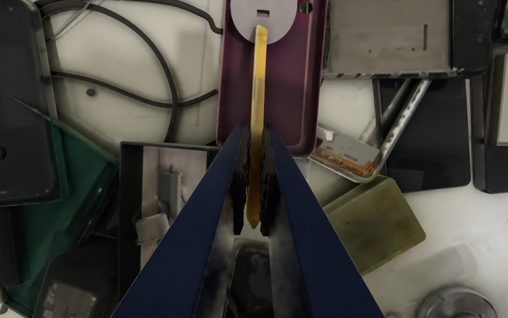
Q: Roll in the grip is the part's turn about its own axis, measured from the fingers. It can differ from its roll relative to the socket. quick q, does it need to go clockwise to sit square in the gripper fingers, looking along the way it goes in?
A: no

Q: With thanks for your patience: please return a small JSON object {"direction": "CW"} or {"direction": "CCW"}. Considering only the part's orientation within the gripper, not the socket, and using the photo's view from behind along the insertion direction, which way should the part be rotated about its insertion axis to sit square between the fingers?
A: {"direction": "CCW"}

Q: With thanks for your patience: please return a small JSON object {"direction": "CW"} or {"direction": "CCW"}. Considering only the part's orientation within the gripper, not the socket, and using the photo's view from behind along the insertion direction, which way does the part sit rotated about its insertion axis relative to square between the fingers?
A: {"direction": "CW"}

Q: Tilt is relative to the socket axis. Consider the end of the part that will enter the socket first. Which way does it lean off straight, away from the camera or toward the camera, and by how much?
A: Toward the camera, 2°

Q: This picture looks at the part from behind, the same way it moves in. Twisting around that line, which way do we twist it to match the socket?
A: Counterclockwise.

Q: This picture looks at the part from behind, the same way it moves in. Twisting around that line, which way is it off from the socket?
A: Clockwise.

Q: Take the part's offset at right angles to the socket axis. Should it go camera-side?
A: Yes.

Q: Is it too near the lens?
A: No

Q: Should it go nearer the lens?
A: Yes
